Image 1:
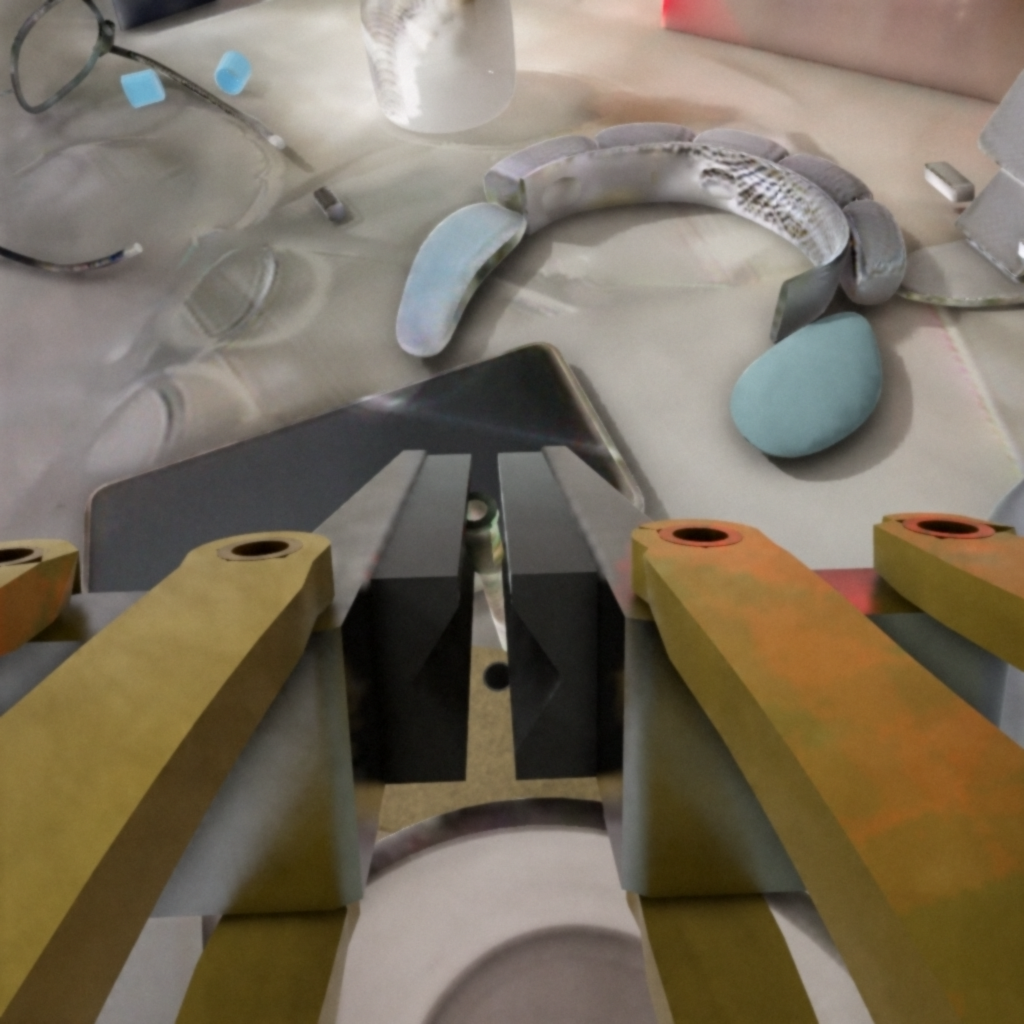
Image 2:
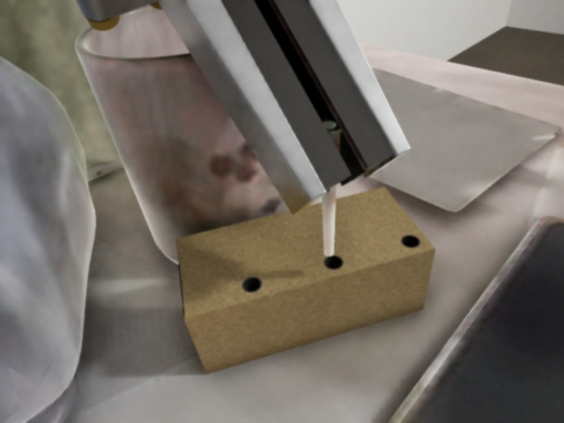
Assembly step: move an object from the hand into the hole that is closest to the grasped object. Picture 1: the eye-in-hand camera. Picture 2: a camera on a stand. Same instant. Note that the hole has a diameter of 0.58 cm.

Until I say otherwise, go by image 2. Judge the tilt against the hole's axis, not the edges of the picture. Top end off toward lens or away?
toward

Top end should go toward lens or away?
away

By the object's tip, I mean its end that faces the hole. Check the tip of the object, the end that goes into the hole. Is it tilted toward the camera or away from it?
Away from it

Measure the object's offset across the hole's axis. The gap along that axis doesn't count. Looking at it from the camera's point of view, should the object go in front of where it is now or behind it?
behind

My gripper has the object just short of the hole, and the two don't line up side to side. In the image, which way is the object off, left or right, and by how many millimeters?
Left, 1.5 mm
